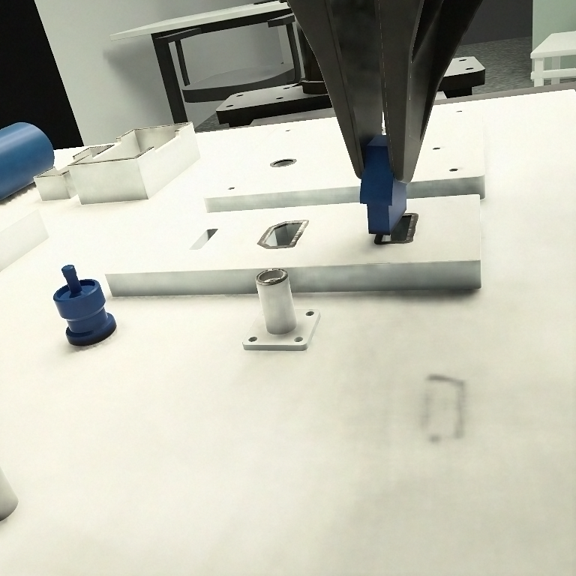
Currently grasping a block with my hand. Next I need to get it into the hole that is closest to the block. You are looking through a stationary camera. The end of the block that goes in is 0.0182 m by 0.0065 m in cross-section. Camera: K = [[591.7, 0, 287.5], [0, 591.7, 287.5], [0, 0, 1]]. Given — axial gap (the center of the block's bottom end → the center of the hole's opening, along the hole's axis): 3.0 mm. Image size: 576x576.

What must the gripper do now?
Tilt the block's back end 3° left and 3° away from the camera, pivoting on its leading end. Roll it 10° counterclockwise, as seen from its back end. Move the block 2.4 mm right and 1.0 mm away from the camera. Then push it straight in.

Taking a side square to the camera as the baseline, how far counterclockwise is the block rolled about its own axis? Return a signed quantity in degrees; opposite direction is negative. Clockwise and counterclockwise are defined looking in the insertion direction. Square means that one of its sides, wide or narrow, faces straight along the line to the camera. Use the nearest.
-18

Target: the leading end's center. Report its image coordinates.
x=388, y=221

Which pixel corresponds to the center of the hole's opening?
x=396, y=227

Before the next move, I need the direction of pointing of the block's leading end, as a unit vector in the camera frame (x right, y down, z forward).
[0.13, 0.85, 0.52]

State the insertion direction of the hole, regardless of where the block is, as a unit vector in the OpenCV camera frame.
[0.17, 0.87, 0.46]

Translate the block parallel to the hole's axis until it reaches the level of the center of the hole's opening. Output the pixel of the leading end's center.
x=389, y=230

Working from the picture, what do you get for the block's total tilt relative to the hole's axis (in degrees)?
4°
